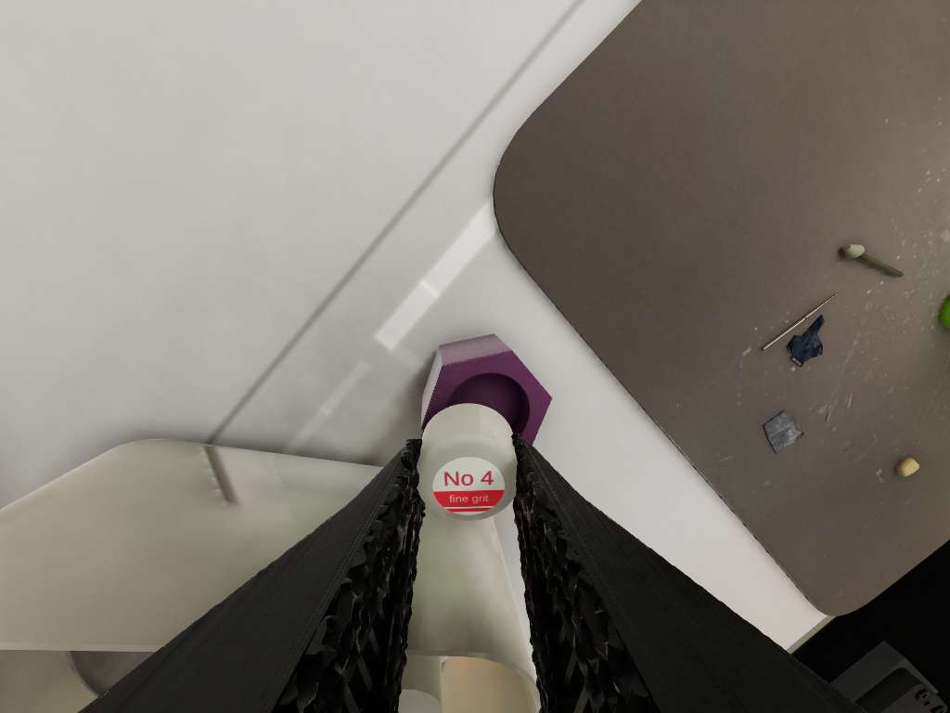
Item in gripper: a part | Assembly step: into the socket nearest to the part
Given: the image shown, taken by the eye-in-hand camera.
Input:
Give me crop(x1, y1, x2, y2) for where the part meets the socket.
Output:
crop(340, 300, 610, 570)
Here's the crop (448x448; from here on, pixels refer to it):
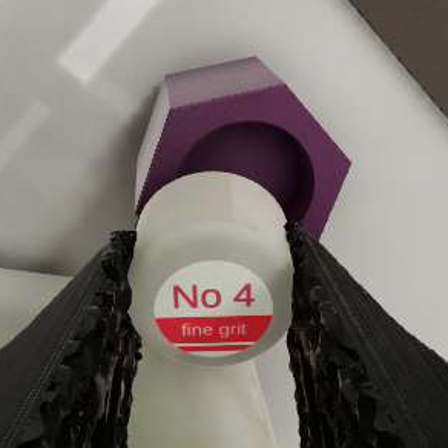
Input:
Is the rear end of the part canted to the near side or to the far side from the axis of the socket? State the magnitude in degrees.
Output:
3 deg to the far side
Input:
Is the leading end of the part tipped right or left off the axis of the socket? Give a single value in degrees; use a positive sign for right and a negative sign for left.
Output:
8
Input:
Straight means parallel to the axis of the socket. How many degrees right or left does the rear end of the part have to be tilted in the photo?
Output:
8° right.
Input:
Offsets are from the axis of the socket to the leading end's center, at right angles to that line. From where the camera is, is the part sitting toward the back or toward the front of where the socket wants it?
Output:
back
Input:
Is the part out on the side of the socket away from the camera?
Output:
Yes
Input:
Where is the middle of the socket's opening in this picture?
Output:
x=245, y=189
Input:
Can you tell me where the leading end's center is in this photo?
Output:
x=212, y=238
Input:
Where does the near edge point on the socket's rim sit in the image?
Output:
x=226, y=124
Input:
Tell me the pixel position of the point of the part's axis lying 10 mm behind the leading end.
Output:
x=212, y=272
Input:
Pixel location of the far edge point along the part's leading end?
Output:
x=232, y=297
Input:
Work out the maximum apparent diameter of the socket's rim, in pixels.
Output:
143
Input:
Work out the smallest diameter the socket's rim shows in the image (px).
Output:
129
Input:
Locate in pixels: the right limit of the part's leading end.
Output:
x=286, y=220
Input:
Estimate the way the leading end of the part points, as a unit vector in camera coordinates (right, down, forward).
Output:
[-0.02, -0.33, 0.94]
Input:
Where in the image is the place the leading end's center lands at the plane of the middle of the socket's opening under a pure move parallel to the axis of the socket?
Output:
x=205, y=205
